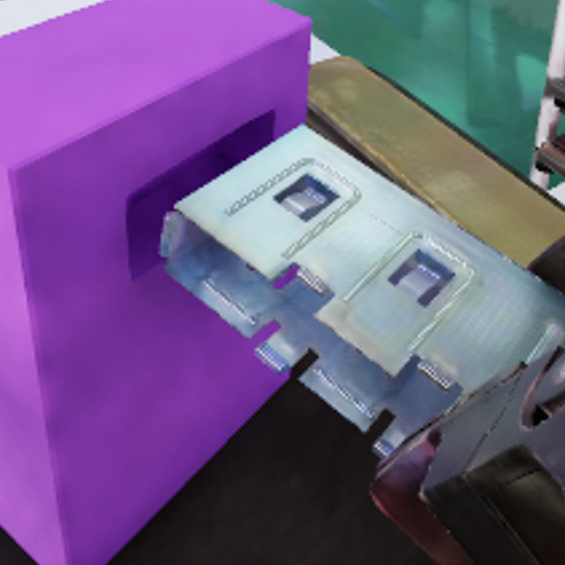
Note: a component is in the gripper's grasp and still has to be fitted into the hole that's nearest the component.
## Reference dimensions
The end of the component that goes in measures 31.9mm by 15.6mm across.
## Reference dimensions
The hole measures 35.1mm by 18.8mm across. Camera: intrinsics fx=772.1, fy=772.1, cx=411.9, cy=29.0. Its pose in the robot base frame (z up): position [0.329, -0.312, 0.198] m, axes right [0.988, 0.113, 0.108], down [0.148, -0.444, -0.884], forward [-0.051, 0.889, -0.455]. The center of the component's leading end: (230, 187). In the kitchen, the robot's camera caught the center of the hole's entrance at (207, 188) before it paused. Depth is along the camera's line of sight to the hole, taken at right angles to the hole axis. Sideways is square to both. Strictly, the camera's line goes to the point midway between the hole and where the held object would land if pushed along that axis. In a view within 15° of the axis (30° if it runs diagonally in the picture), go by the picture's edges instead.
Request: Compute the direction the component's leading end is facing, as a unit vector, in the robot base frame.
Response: [-0.88, 0.44, 0.18]

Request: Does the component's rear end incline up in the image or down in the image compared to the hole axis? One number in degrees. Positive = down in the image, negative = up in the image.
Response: 7

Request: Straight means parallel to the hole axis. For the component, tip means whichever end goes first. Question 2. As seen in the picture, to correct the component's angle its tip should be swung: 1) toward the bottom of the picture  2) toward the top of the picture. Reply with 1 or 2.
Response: 1

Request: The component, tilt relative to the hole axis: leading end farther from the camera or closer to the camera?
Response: closer

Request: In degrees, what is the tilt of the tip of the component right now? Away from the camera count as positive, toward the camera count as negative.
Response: -8°

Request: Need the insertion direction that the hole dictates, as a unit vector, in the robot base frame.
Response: [-0.90, 0.44, 0.00]

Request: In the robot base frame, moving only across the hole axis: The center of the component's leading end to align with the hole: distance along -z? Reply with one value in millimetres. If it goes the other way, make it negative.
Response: 4

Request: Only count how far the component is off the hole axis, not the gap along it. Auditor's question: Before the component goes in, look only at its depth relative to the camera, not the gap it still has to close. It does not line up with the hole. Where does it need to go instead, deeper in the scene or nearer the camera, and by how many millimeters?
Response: Deeper in the scene, 3 mm

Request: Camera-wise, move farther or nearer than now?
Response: Farther

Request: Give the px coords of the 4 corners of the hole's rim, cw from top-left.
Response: (124, 195), (275, 105), (272, 183), (130, 283)

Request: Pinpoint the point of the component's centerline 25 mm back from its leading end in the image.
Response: (341, 273)

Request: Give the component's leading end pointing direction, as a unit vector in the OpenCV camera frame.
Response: [-0.80, -0.49, 0.35]

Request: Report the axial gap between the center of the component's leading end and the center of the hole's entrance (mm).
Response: 6

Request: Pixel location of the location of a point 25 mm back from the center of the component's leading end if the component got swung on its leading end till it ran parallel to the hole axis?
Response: (345, 253)

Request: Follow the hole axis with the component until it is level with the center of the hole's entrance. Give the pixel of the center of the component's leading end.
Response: (206, 173)
